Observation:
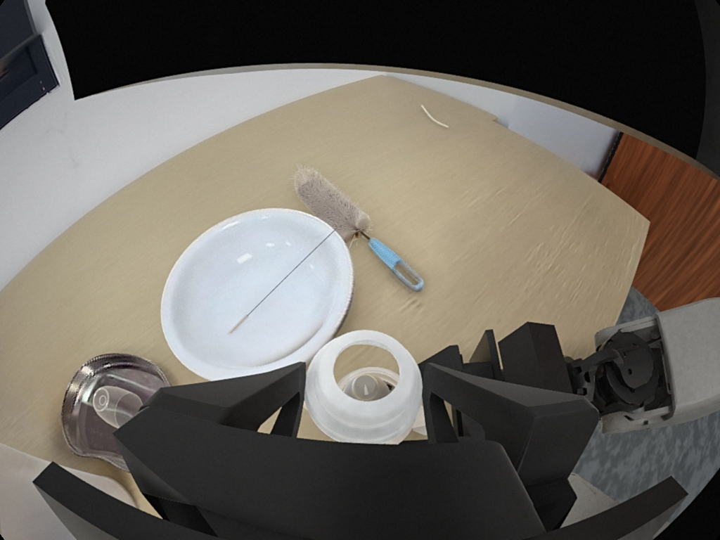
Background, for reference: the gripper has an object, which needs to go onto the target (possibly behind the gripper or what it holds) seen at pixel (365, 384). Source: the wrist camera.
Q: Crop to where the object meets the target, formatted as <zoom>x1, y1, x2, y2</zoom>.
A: <zoom>280, 310, 460, 490</zoom>
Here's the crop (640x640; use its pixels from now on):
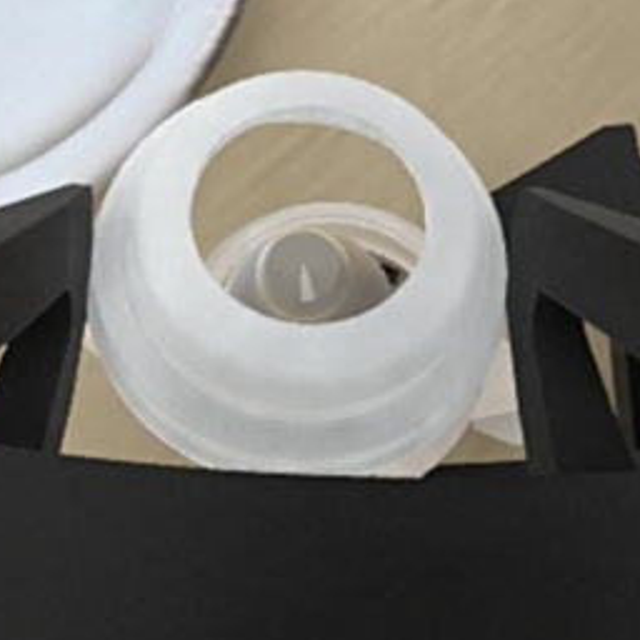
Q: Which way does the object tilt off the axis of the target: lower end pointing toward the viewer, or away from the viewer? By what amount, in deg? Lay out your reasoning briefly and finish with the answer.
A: If it were straight, the object would be seen about 15° from end-on
It's seen about 19° from end-on
Its top leans 19 - 15 = 4° away from the viewer, so its lower end points toward the viewer
Answer: Toward, 4 degrees
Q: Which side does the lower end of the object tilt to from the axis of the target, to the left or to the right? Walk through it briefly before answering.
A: Lower end at x=296, y=284
20 mm back along its center line: x=308, y=224
If it were straight, that would be at x=289, y=237
The difference has a component of 20.8 px to the right
At about 9.37 px/mm, that's 20.8 / 9.37 = 2.2 mm
Its top leans asin(2.2 / 20) = 6° that way, so its lower end points to the left
Answer: Left
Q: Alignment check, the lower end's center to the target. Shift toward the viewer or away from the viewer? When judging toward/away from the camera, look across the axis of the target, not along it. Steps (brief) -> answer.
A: Lower end at x=296, y=284, target at x=303, y=264
Gap along the axis ≈ 3.7 mm
Pushed straight on, it lands at x=297, y=291
Its miss has a component of 26.1 px toward the viewer
Scale that way ≈ 7.44 px/mm
Offset = 26.1 / 7.44 = 3.5 mm
Answer: Away
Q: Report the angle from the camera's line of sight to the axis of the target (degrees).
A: 16 degrees
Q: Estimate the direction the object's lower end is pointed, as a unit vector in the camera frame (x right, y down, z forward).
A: [-0.05, 0.66, 0.75]
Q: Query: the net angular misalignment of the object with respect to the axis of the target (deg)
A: 7 degrees
